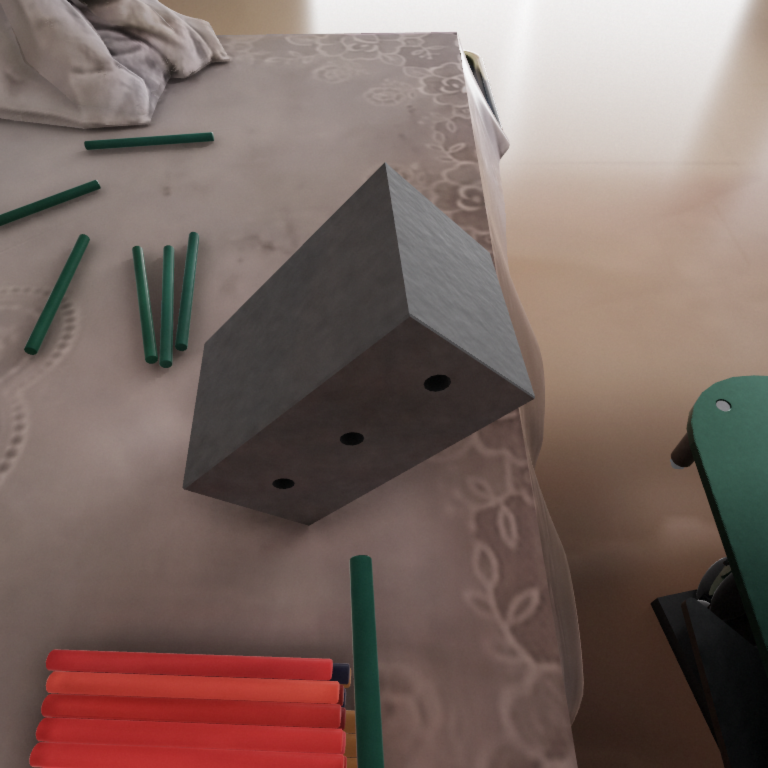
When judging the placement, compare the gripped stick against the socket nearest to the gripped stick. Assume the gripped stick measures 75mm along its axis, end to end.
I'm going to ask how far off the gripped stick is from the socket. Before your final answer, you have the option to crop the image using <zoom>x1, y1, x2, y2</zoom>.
<zoom>130, 358, 540, 768</zoom>
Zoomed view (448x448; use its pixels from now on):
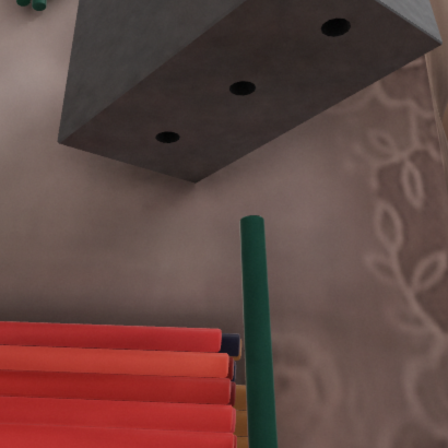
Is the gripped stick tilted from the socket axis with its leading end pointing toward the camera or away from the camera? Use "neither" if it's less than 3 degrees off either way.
toward
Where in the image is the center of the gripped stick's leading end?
[251, 218]
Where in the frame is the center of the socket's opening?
[242, 88]
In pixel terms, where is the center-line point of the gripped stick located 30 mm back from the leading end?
[260, 388]
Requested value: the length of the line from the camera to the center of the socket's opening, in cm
14.3 cm
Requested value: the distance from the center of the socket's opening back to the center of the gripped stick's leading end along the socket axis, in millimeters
31.2 mm
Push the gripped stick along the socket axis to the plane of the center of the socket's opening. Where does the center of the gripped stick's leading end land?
[244, 88]
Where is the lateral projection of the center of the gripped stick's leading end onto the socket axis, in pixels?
[250, 218]
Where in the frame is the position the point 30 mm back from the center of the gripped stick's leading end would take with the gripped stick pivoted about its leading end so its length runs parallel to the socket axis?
[261, 386]
